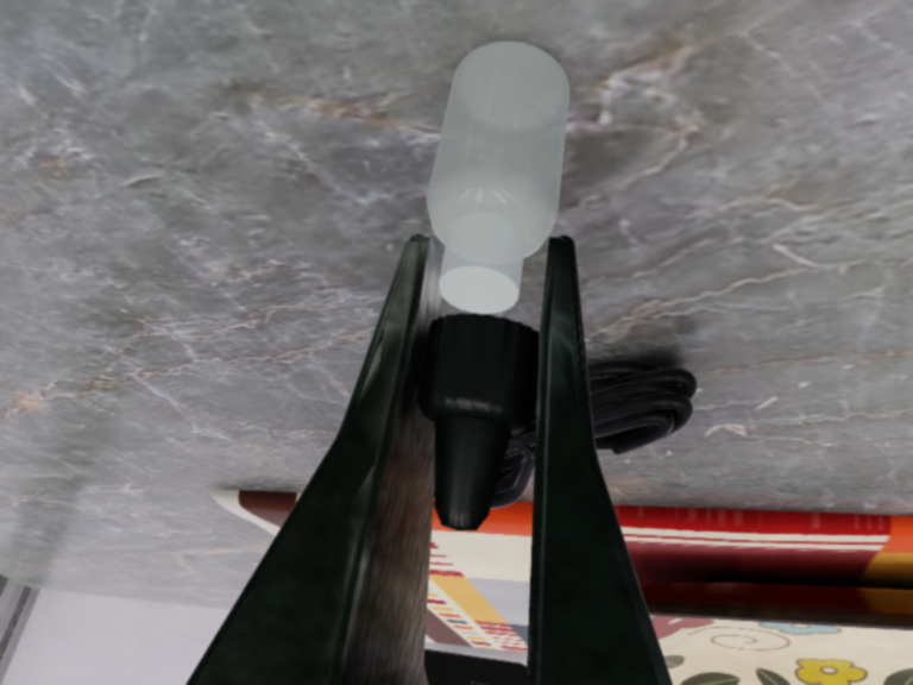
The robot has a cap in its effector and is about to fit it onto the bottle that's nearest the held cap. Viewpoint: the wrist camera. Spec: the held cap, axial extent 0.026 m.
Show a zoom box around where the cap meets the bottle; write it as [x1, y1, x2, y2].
[240, 190, 690, 640]
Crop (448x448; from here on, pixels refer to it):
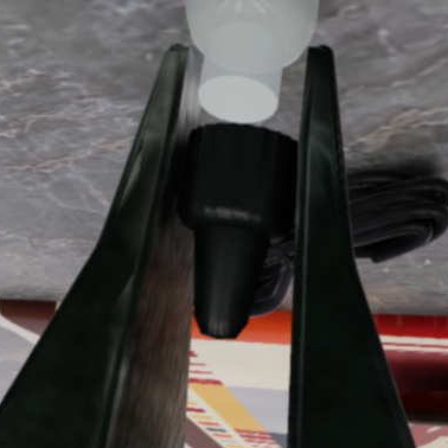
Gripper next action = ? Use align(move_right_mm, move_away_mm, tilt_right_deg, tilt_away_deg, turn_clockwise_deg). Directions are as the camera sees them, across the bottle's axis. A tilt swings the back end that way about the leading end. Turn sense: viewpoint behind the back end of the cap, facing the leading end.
align(-2.0, 3.6, -1, -14, 0)
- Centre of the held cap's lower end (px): [245, 142]
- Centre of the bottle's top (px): [237, 100]
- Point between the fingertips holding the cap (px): [259, 86]
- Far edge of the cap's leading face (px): [242, 158]
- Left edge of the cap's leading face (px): [189, 134]
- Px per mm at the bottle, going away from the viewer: 4.0
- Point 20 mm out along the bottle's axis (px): [217, 225]
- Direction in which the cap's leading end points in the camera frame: [0.14, -0.95, 0.29]
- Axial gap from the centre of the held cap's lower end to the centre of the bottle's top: 9 mm
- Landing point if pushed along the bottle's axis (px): [253, 88]
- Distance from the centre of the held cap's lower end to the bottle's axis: 4 mm
